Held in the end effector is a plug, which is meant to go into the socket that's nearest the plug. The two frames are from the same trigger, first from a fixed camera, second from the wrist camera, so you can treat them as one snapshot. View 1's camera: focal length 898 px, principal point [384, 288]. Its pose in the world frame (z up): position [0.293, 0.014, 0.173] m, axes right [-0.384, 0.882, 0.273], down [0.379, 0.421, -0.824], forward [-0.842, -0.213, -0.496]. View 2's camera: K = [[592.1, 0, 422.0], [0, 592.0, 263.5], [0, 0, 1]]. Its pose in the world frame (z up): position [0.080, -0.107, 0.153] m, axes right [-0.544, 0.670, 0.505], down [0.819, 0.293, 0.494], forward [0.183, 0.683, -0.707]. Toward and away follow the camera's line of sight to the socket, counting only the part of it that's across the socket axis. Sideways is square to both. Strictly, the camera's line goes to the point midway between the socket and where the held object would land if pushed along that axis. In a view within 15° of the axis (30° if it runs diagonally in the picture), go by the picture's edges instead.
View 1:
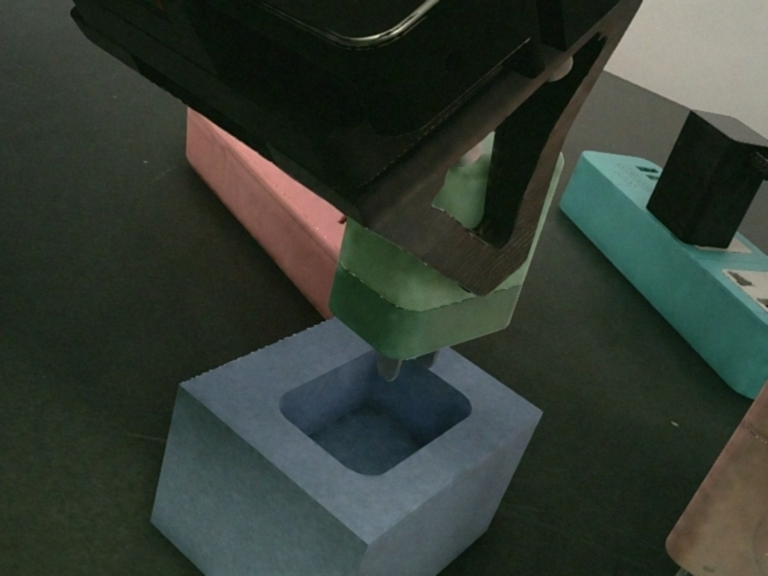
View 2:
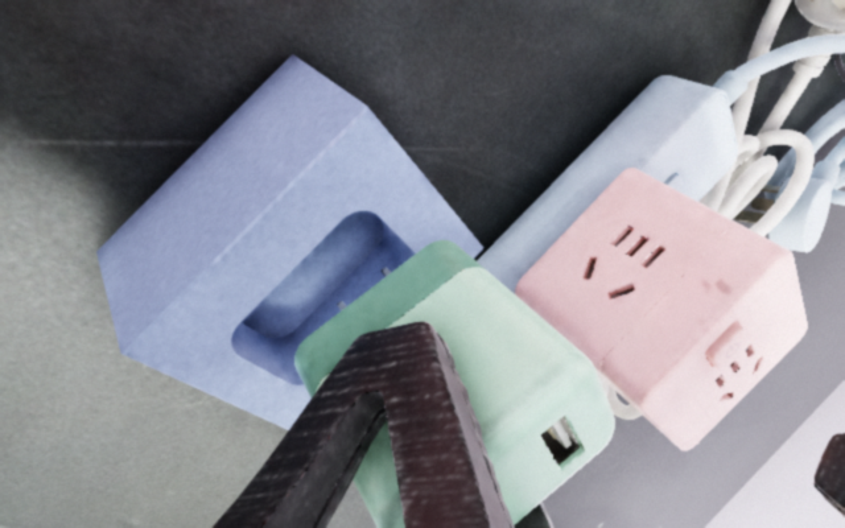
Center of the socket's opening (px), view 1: [379, 405]
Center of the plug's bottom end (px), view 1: [404, 371]
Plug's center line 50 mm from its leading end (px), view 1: [458, 181]
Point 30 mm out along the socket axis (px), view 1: [416, 301]
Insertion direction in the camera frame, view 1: [-0.27, 0.82, 0.50]
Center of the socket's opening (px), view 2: [332, 303]
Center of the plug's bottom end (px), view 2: [364, 289]
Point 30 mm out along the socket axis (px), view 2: [389, 381]
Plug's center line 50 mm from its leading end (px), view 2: [479, 435]
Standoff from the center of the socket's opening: 6.0 mm
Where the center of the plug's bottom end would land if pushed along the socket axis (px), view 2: [353, 276]
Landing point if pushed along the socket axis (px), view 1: [397, 390]

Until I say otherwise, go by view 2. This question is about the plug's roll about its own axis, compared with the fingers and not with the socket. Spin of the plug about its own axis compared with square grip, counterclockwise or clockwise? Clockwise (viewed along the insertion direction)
Clockwise

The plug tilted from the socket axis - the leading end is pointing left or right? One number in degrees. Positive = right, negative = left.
+1

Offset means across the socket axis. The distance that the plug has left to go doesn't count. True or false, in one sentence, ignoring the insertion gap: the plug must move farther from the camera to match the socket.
True, it must move farther from the camera.

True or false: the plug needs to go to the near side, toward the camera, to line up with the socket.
False

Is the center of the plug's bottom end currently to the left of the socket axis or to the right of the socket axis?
Right

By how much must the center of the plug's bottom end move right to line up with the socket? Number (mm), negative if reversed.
-8.0

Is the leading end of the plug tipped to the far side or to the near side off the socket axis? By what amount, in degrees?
Far side, 4°

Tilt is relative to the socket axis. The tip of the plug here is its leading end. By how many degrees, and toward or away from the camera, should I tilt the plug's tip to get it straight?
4 degrees, toward the camera.

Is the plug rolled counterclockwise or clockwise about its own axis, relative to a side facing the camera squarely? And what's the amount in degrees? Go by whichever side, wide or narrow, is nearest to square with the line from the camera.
Clockwise, 1°

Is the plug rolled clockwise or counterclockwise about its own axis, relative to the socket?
Clockwise

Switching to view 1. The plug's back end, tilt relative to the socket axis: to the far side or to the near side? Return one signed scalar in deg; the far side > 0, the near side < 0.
+1

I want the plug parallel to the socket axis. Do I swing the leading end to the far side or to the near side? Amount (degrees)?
Far side, 1°
